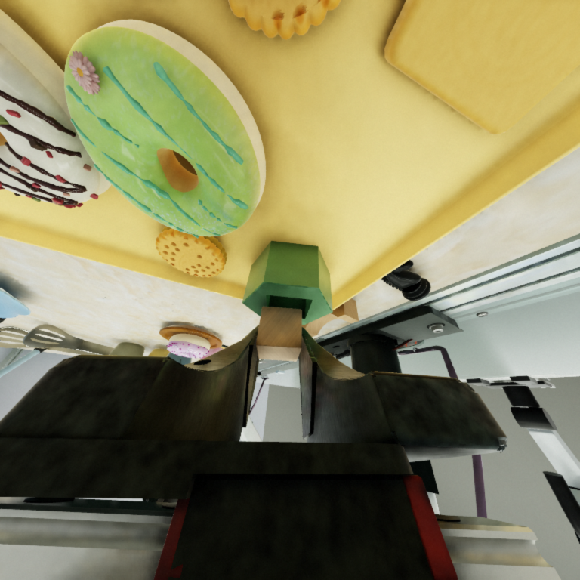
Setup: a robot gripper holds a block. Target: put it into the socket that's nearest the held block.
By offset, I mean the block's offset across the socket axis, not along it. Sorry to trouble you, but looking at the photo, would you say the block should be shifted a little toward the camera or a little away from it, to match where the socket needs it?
toward

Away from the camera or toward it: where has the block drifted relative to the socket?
Away from it

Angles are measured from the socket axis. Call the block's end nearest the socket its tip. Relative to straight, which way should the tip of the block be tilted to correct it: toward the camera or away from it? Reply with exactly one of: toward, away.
toward

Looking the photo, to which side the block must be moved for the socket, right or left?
Right

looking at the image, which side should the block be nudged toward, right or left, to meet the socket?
right

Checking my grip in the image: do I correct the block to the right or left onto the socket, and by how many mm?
Right, 4.3 mm
